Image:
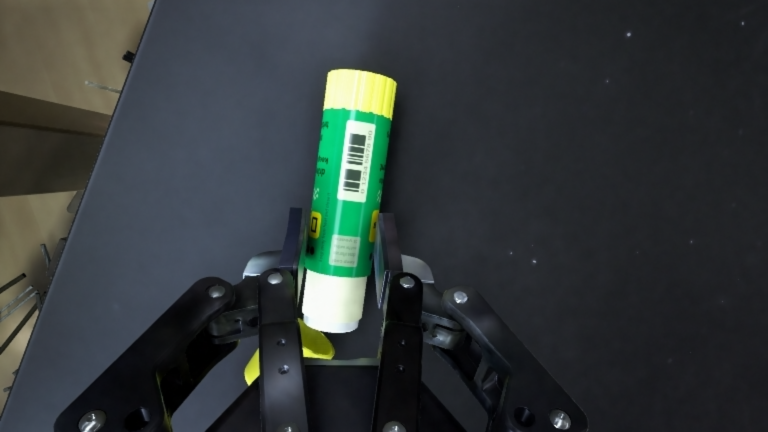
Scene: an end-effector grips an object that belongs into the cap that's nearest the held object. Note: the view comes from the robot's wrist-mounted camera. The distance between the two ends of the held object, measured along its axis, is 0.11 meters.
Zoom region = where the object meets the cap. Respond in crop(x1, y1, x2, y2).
crop(150, 72, 510, 432)
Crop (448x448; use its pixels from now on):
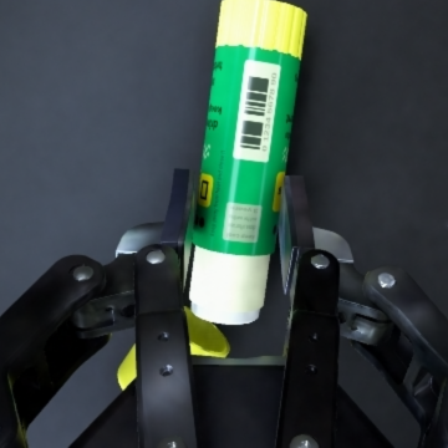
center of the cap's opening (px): [195, 327]
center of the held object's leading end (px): [224, 313]
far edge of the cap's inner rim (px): [203, 317]
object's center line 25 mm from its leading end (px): [233, 245]
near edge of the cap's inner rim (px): [187, 338]
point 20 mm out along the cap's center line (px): [226, 283]
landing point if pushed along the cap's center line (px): [206, 339]

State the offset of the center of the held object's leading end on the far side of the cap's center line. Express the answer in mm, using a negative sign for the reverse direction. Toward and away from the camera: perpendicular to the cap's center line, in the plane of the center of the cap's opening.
-3.7

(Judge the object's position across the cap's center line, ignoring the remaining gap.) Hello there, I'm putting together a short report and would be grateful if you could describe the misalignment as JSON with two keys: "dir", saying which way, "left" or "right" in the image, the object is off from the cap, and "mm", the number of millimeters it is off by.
{"dir": "right", "mm": 5.8}

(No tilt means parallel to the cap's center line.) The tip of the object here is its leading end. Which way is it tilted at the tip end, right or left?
right

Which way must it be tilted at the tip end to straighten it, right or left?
left

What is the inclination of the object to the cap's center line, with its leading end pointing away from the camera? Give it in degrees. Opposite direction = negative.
+3.4

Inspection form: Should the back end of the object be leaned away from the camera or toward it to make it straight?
The back end should be leaned 3.4° away from the camera.
